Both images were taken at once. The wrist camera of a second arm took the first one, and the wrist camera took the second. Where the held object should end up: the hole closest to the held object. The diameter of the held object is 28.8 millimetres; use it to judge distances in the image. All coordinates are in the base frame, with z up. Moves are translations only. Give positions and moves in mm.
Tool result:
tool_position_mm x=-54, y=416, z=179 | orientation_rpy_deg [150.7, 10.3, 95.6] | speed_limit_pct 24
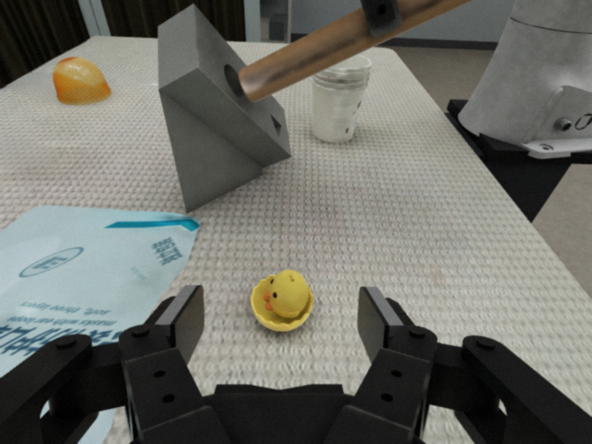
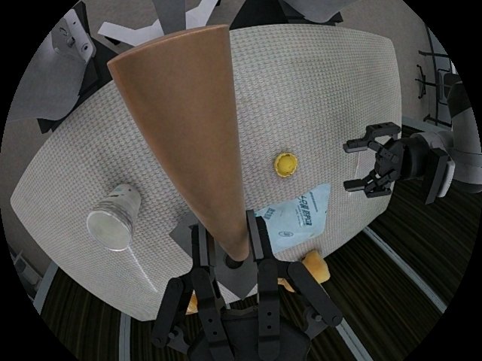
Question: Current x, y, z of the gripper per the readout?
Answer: x=-54, y=416, z=179

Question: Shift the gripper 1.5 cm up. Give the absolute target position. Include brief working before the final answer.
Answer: Now at x=-54, y=416, z=179
Move by x=0, y=0, z=15
x: -54 + 0 = -54
y: 416 + 0 = 416
z: 179 + 15 = 194
Final answer: x=-54, y=416, z=194
